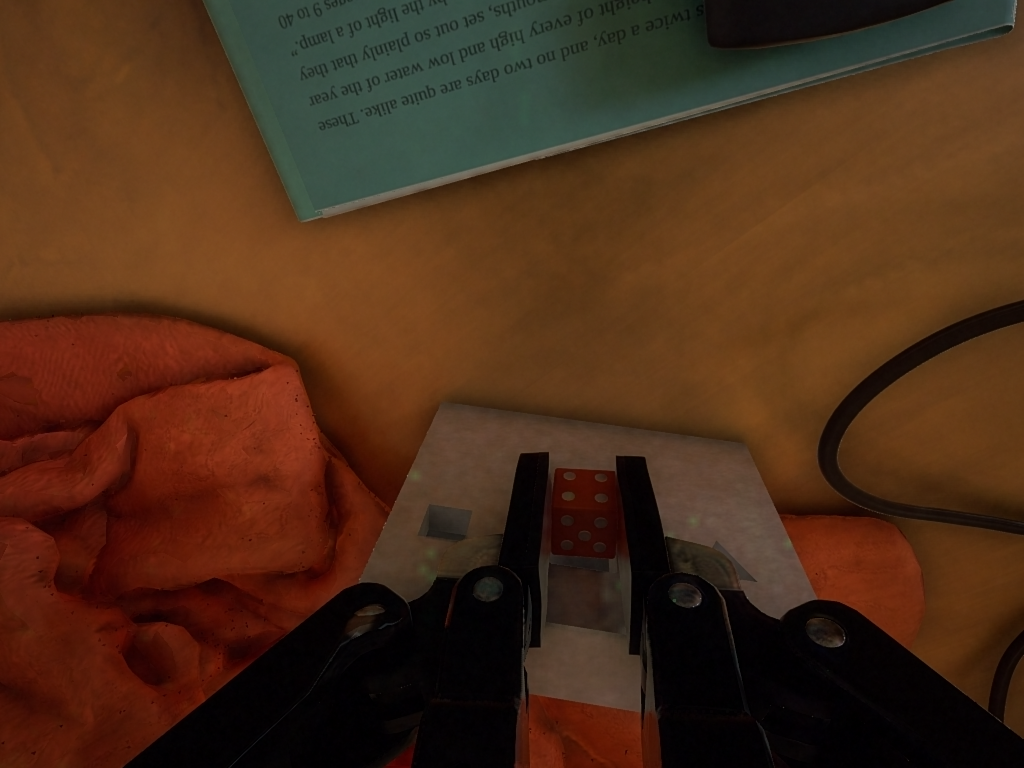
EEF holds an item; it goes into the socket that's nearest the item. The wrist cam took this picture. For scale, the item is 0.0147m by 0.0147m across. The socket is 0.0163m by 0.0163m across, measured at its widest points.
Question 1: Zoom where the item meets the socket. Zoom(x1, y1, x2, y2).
zoom(480, 480, 660, 660)
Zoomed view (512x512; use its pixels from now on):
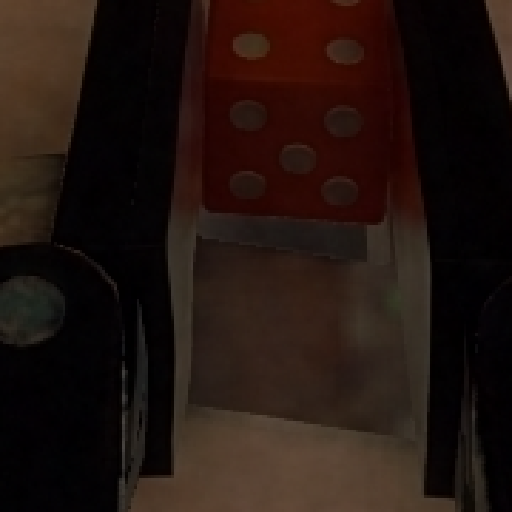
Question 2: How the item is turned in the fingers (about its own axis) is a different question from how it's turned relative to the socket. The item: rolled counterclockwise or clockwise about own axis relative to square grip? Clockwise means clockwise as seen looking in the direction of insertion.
clockwise
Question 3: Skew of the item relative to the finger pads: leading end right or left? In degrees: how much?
left, 2°
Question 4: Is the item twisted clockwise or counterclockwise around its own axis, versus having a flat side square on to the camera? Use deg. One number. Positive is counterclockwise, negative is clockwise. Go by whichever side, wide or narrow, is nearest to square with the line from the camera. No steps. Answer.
0
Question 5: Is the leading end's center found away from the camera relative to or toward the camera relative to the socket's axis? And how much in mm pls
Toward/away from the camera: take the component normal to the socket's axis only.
toward, 1.7 mm
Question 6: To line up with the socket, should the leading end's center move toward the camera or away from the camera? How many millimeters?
away, 1.7 mm
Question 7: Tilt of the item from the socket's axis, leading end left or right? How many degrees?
right, 7°
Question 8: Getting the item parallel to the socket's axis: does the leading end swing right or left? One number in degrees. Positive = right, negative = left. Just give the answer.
-7
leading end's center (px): (294, 158)
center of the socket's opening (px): (292, 179)
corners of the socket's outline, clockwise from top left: (203, 102), (381, 128), (391, 266), (193, 236)
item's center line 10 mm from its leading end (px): (297, 66)
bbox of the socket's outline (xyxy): [193, 102, 391, 266]
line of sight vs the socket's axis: 47°
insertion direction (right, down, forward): [-0.09, 0.88, 0.48]
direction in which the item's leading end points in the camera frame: [0.04, 0.88, 0.47]
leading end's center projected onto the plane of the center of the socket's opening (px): (287, 192)
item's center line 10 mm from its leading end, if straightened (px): (313, 67)
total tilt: 7°
